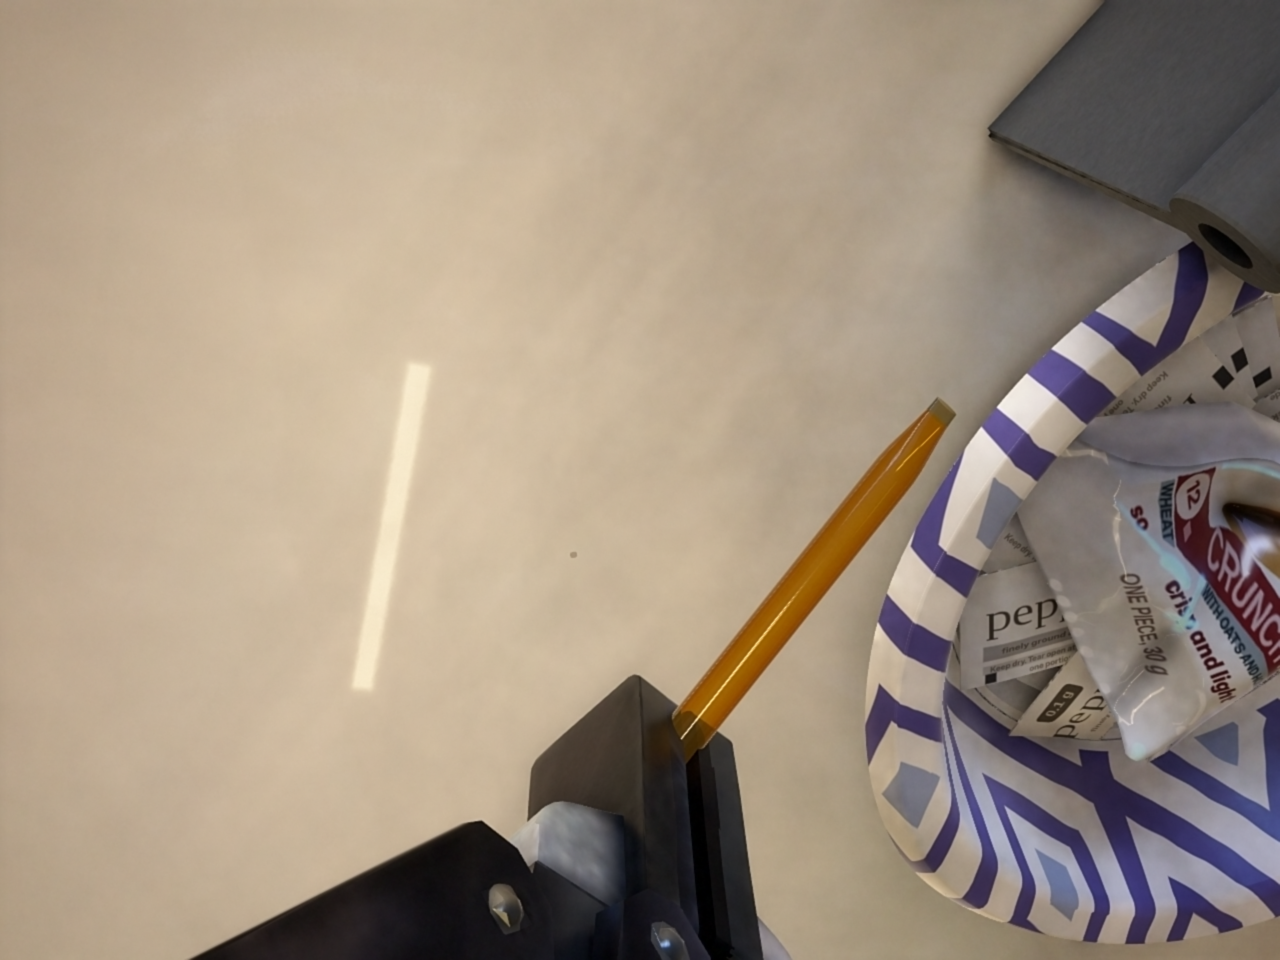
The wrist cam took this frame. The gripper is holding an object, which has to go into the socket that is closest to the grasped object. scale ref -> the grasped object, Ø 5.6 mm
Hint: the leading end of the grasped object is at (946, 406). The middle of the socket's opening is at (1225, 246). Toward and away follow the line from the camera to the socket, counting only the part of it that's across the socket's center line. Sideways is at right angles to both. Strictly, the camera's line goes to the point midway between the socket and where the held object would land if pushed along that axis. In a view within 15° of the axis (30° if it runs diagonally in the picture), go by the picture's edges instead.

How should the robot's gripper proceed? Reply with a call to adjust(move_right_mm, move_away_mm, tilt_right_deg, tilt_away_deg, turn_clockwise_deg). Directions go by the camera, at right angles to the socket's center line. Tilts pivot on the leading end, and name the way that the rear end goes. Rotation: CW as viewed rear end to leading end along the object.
adjust(10.0, -0.9, -6, 11, 0)

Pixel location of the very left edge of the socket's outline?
(1198, 224)

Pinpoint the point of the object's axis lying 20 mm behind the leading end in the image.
(846, 531)

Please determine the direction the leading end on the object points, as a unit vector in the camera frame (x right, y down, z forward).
[0.62, -0.78, 0.00]

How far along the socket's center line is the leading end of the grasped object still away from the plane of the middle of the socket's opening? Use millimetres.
34.6 mm

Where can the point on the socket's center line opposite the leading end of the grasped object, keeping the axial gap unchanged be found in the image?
(1007, 461)

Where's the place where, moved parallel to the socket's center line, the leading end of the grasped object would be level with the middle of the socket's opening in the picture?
(1157, 191)
